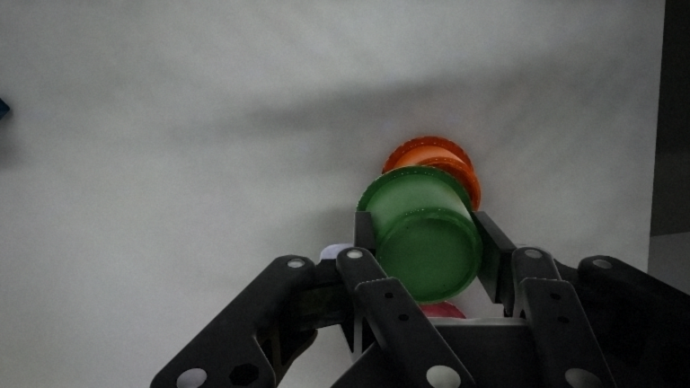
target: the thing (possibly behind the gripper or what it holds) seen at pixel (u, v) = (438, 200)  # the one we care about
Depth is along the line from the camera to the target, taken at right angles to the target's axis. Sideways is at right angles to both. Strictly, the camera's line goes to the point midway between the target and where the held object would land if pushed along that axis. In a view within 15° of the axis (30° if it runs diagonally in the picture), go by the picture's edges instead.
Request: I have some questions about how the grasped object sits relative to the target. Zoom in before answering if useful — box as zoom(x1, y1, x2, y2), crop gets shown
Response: zoom(330, 120, 550, 340)
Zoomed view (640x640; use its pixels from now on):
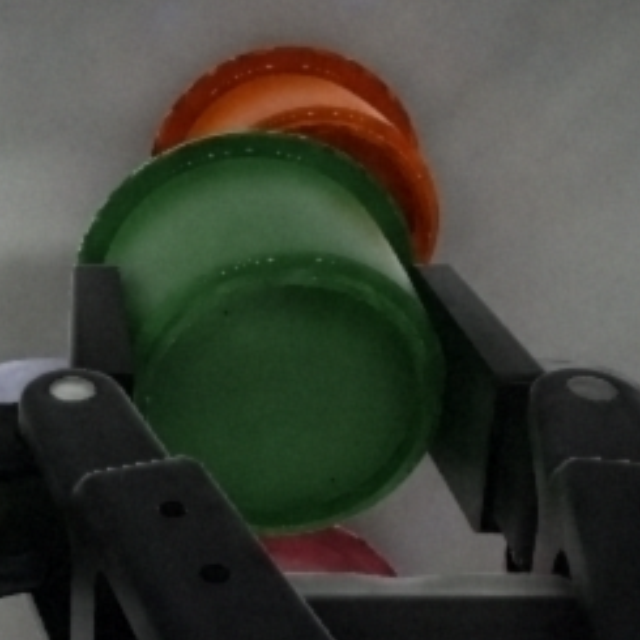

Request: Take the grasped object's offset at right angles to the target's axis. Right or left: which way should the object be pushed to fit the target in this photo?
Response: It should be pushed to the right.

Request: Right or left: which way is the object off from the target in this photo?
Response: It's off to the left.

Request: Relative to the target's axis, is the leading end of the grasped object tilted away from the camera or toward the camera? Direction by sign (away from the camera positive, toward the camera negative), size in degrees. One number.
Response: -4

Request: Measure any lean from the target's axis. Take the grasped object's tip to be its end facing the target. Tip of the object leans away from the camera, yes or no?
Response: No

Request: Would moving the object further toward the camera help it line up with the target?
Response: Yes

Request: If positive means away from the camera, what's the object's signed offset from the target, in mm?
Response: +1 mm

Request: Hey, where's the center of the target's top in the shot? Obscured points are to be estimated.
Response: [316, 233]

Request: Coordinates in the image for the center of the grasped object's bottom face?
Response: [242, 290]

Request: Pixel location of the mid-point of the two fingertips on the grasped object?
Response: [254, 318]

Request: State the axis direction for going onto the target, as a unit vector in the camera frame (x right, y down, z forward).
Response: [0.03, -0.29, 0.96]

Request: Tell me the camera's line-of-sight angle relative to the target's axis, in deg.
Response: 21°

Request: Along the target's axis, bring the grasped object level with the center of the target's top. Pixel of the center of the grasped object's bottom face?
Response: [238, 280]

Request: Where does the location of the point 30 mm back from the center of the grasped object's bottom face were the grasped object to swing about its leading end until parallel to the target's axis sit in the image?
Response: [272, 369]
